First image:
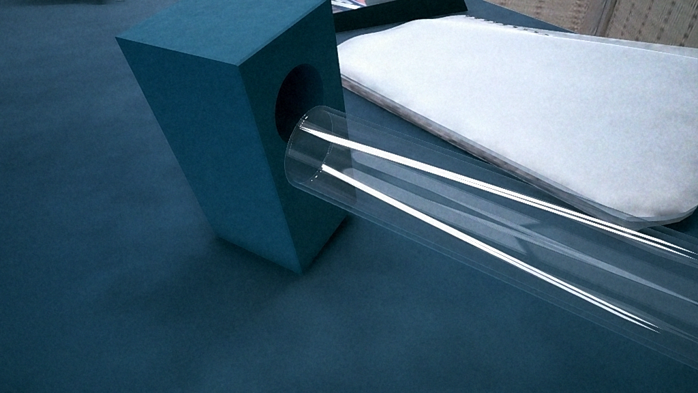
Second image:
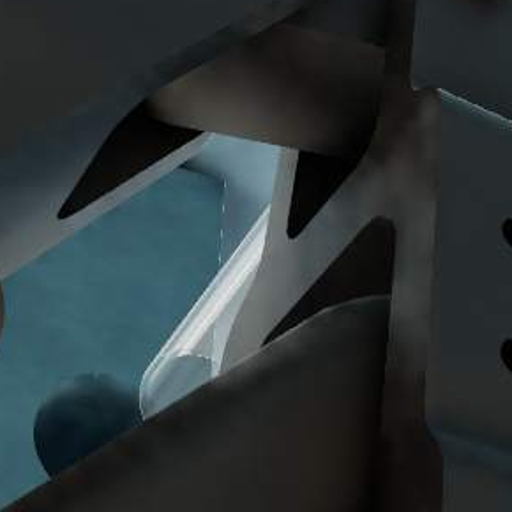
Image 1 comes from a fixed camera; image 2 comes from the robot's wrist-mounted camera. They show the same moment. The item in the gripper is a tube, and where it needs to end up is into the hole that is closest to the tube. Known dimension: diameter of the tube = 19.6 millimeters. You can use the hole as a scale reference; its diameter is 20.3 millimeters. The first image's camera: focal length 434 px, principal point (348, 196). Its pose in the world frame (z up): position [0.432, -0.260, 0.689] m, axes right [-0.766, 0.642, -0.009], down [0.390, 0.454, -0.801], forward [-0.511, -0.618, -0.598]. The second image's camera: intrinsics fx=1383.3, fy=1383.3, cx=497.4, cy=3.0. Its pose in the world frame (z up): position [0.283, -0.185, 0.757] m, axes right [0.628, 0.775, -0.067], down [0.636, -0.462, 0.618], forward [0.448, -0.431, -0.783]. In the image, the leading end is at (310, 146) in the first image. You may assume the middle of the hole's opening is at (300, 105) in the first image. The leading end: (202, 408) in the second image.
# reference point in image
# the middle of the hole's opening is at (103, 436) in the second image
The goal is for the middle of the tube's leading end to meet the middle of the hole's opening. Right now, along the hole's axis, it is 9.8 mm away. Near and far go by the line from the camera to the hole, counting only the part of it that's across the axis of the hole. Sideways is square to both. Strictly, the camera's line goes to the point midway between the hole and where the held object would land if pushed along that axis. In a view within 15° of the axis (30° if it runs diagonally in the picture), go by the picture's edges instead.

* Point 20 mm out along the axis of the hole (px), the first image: (371, 123)
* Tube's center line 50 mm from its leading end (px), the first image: (529, 235)
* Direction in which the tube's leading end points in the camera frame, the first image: [-0.85, -0.37, 0.37]
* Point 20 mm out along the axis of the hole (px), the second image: (157, 367)
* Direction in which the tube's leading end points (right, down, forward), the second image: [-0.54, 0.69, 0.48]
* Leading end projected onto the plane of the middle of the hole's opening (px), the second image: (175, 440)
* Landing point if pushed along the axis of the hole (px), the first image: (276, 136)

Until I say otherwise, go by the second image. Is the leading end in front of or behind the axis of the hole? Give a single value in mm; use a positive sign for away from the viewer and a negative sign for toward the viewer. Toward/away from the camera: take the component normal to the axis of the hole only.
7

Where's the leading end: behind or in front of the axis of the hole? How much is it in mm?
Behind, 7 mm

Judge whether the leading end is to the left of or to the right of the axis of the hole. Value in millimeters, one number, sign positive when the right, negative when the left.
8

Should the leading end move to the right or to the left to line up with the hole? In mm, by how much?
Left, 8 mm

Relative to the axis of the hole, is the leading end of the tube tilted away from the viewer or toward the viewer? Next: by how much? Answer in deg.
Toward, 5°

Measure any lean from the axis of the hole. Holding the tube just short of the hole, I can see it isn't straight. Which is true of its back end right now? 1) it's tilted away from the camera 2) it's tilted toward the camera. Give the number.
1
